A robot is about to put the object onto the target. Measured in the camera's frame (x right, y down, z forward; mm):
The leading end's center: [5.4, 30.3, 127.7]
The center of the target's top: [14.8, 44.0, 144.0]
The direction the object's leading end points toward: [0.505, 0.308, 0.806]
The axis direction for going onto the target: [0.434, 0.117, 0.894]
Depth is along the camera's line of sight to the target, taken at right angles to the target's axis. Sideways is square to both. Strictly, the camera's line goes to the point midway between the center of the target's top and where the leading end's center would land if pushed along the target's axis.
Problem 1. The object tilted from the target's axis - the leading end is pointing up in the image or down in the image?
down

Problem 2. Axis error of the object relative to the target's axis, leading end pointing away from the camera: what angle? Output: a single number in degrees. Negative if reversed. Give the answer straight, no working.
-1

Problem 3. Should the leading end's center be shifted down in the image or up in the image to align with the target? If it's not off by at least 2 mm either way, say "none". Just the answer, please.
down
